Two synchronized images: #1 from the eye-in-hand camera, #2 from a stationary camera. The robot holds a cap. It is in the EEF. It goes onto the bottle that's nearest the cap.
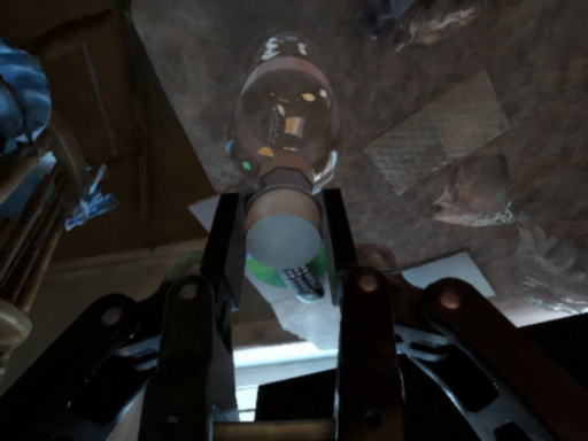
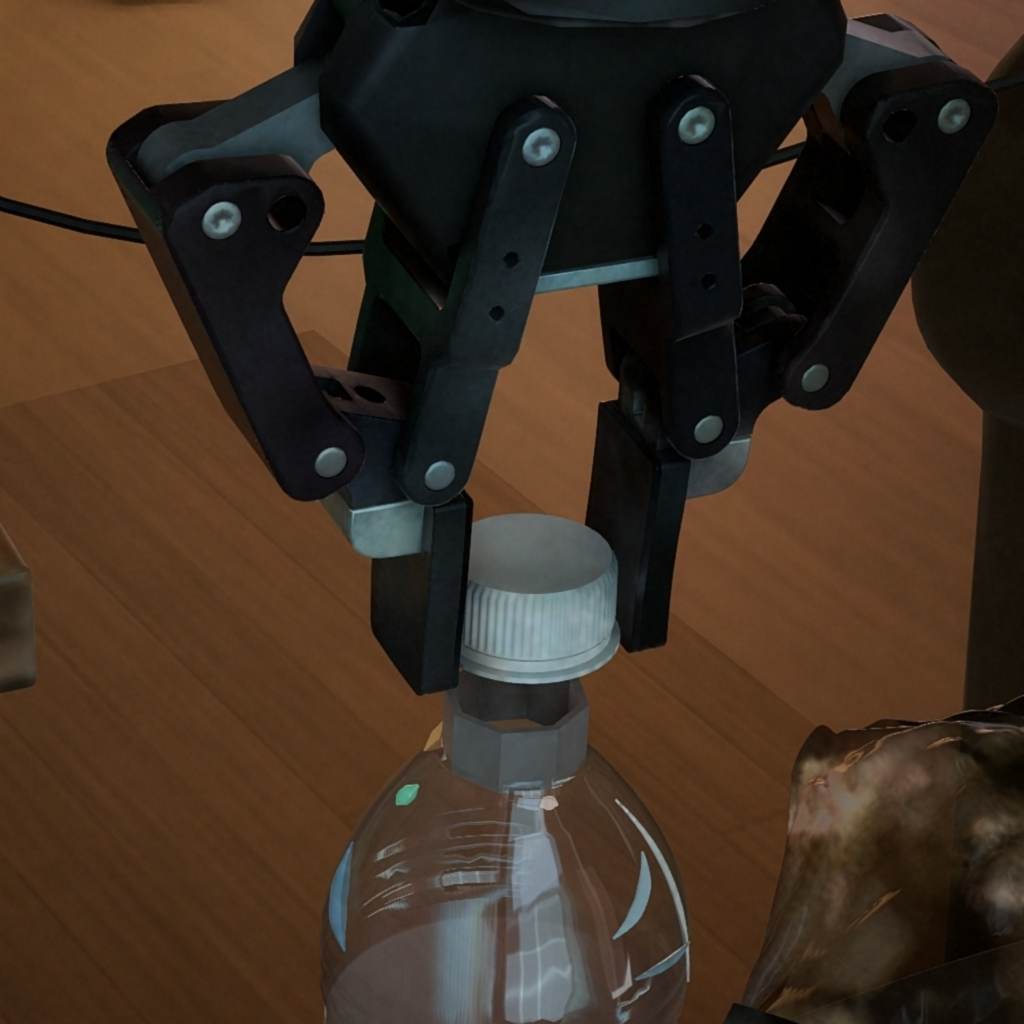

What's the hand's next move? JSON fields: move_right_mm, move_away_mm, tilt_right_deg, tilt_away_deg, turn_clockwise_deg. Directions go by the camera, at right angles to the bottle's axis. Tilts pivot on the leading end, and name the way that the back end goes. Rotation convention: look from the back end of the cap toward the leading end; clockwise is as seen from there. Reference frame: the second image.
{"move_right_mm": -1.1, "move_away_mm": 3.0, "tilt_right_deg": 1, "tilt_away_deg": -1, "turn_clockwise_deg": 0}

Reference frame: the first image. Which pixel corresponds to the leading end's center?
[284, 216]

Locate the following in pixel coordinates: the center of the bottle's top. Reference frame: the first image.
[285, 190]

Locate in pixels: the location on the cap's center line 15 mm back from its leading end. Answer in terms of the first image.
[283, 242]

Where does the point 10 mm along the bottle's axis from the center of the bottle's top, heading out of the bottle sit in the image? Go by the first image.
[284, 205]

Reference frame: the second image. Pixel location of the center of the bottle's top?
[516, 694]

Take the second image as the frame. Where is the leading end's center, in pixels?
[526, 636]

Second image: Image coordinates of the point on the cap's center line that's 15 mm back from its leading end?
[529, 556]

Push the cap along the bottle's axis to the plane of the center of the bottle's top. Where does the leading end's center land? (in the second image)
[522, 704]

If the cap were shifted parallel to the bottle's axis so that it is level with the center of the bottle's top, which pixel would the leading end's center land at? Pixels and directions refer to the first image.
[285, 196]
